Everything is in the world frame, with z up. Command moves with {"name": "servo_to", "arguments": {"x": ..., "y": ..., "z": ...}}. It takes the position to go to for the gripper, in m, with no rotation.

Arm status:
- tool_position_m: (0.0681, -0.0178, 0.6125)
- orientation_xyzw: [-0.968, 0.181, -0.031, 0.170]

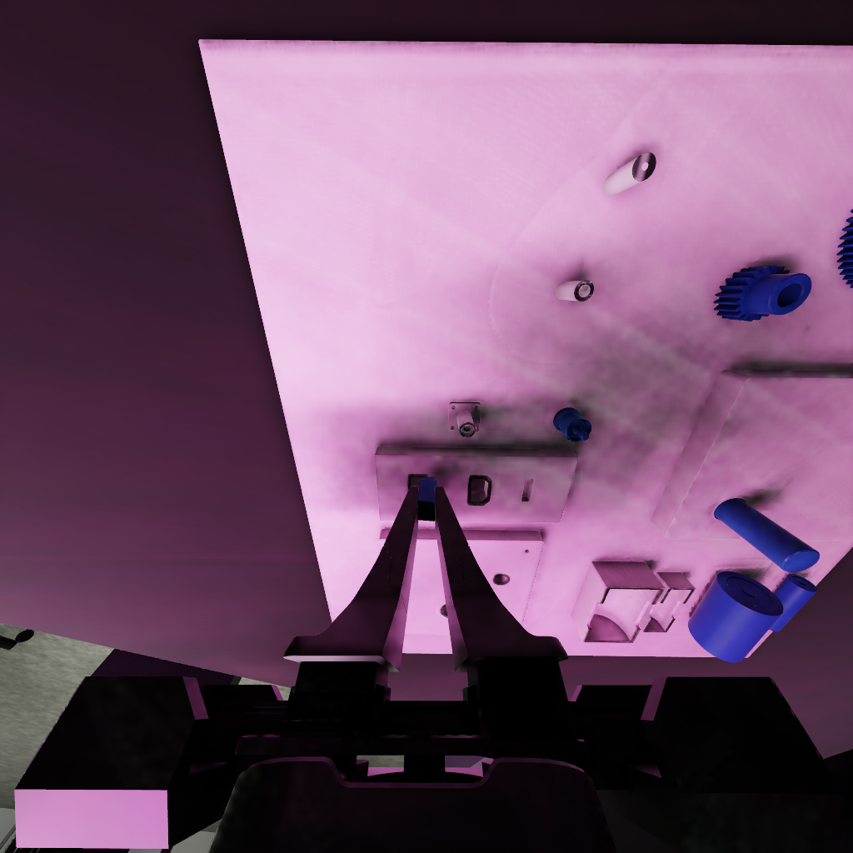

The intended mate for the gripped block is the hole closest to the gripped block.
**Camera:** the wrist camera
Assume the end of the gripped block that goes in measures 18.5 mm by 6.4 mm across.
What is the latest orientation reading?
[-0.968, 0.181, -0.031, 0.170]
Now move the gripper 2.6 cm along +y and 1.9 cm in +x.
{"name": "servo_to", "arguments": {"x": 0.0871, "y": 0.0082, "z": 0.6125}}
